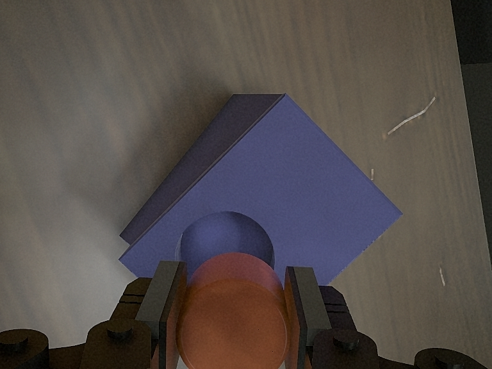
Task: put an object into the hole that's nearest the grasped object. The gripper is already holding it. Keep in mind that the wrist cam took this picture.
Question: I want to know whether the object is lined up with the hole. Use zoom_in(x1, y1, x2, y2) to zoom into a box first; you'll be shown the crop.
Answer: zoom_in(110, 149, 330, 369)
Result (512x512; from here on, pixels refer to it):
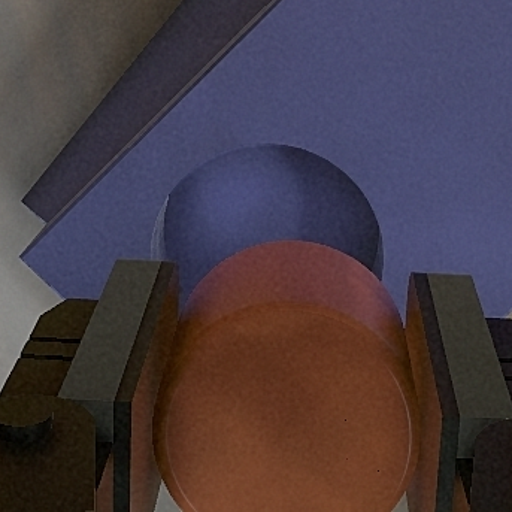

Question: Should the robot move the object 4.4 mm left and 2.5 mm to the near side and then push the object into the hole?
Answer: Yes. It's already straight, so go ahead.

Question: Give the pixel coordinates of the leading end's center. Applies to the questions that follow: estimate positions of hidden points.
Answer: (290, 353)

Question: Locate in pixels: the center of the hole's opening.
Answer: (267, 258)

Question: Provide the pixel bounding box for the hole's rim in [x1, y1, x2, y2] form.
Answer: [150, 143, 383, 370]

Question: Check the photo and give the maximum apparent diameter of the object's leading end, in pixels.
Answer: 233

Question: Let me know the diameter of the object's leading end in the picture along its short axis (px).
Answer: 222

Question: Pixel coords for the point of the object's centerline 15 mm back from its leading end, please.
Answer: (288, 401)

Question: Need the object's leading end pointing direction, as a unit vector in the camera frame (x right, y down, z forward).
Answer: [0.00, -0.15, 0.99]

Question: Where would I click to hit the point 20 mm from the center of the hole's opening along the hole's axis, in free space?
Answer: (260, 300)

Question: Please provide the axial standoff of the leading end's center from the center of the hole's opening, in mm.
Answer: 31.0

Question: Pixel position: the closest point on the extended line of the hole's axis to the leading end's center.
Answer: (255, 328)

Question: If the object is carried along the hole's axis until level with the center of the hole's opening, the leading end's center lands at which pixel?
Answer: (295, 279)
